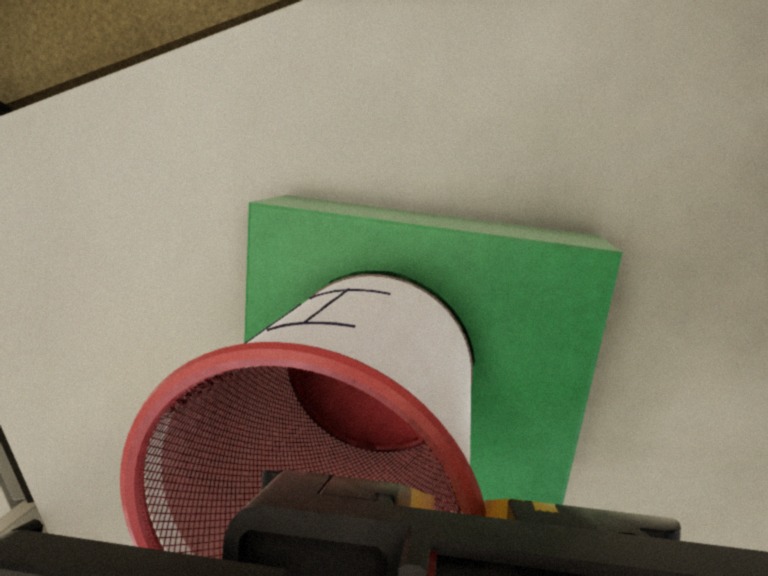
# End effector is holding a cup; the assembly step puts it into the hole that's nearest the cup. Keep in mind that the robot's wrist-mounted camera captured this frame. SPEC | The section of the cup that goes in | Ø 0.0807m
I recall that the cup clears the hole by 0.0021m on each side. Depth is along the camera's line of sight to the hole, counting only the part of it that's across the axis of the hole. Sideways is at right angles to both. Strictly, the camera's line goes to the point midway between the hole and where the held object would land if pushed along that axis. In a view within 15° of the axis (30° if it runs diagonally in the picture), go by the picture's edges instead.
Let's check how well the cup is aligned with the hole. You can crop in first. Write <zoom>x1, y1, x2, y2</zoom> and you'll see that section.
<zoom>220, 186, 610, 576</zoom>
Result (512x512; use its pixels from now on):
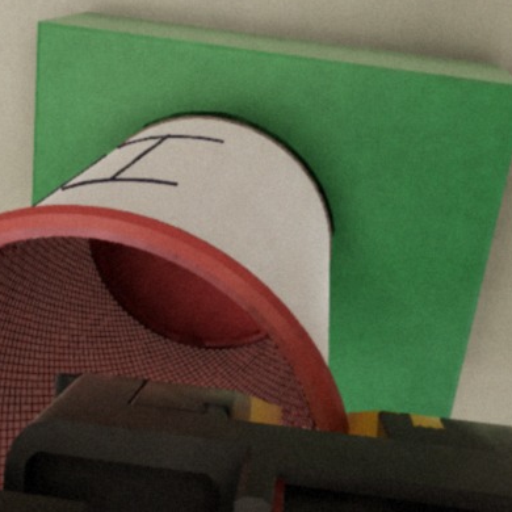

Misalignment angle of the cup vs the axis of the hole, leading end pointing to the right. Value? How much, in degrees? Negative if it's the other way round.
0.0

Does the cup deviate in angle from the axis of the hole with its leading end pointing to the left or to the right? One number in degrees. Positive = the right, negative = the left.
0.0

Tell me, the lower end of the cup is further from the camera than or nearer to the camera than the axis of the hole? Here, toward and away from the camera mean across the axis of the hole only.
nearer

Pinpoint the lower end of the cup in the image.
[205, 236]

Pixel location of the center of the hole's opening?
[207, 233]

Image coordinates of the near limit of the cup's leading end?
[261, 130]

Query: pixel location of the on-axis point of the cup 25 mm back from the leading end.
[187, 270]

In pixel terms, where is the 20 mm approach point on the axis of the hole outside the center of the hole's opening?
[193, 259]

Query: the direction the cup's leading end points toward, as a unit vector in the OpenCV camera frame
[0.20, -0.25, 0.95]

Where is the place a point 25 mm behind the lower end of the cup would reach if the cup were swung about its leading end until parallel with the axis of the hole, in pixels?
[187, 270]

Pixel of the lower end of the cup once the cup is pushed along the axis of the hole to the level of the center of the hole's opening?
[211, 223]

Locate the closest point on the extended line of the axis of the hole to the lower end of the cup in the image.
[200, 246]
